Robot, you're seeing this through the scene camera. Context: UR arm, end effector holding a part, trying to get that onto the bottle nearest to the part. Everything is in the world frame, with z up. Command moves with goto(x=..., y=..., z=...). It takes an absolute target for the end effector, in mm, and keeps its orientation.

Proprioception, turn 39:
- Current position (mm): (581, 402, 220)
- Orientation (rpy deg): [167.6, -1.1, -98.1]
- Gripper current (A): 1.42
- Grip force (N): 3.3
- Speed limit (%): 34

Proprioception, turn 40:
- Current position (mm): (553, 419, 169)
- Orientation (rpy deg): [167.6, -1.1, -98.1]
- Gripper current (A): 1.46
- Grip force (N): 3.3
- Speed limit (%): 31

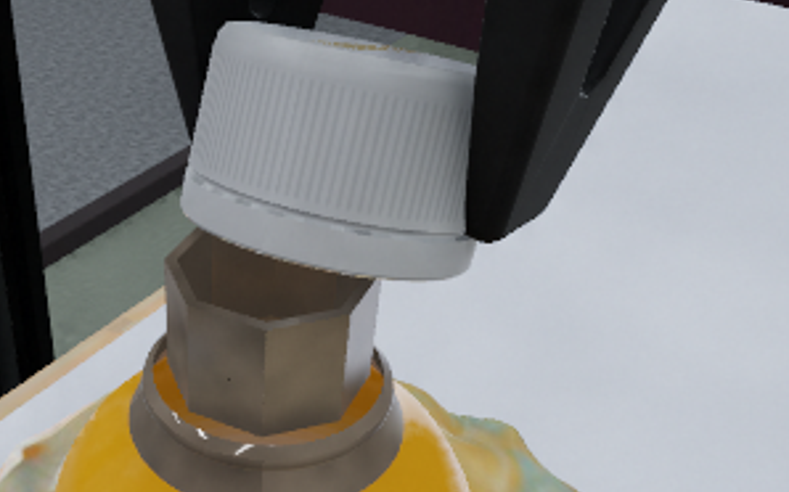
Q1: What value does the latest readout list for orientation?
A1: [167.6, -1.1, -98.1]

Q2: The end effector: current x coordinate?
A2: 553 mm

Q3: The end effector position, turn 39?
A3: (581, 402, 220)

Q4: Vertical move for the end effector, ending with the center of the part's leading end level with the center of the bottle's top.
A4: goto(x=553, y=419, z=159)
